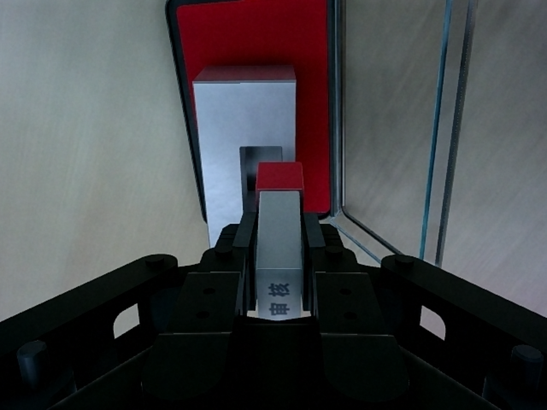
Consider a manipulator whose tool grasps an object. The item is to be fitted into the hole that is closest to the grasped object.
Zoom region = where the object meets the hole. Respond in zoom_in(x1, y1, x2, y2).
zoom_in(150, 120, 400, 370)
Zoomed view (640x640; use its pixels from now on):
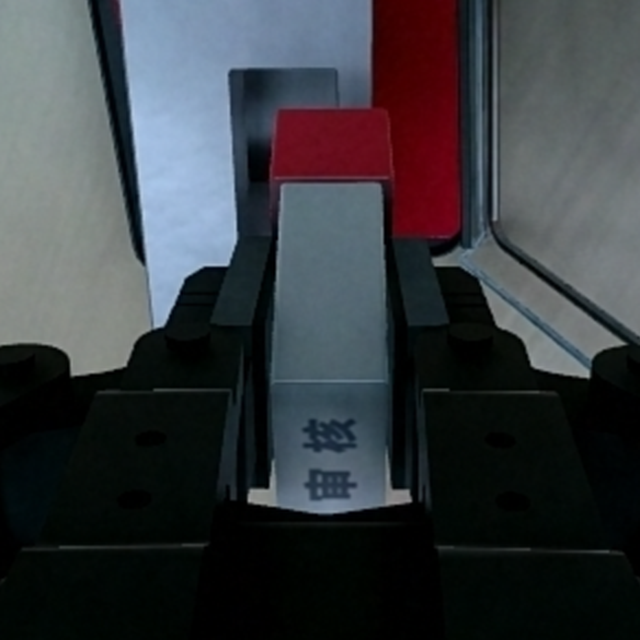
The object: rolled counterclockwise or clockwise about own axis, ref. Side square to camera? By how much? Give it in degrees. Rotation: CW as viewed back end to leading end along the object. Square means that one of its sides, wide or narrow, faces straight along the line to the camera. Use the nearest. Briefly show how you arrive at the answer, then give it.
Across its leading end, its midline runs from (279, 202) to (386, 201)
Square to the camera, that would run from (279, 201) to (385, 202)
So it's rolled about 1° counterclockwise
Final answer: Counterclockwise, 1 degree
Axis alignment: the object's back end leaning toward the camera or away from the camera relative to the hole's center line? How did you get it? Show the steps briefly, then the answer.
If it were straight, the object would be seen about 27° from end-on
It's seen about 33° from end-on
Its back end leans 33 - 27 = 6° away from the camera, so its leading end points toward the camera
Final answer: Away
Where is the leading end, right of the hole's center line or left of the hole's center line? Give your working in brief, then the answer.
Leading end at (332, 202), hole at (285, 165)
Gap along the axis ≈ 14.2 mm
Pushed straight in, it lands at (332, 167)
Its miss has a component of 46.3 px right
Scale that way ≈ 5.41 px/mm
Offset = 46.3 / 5.41 = 8.6 mm
Final answer: Right
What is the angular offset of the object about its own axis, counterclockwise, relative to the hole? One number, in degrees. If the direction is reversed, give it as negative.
0
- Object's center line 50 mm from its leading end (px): (331, 404)
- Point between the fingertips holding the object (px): (332, 314)
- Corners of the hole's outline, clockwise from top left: (227, 68), (338, 67), (339, 253), (238, 254)
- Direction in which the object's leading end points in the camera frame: [0.02, -0.55, 0.83]
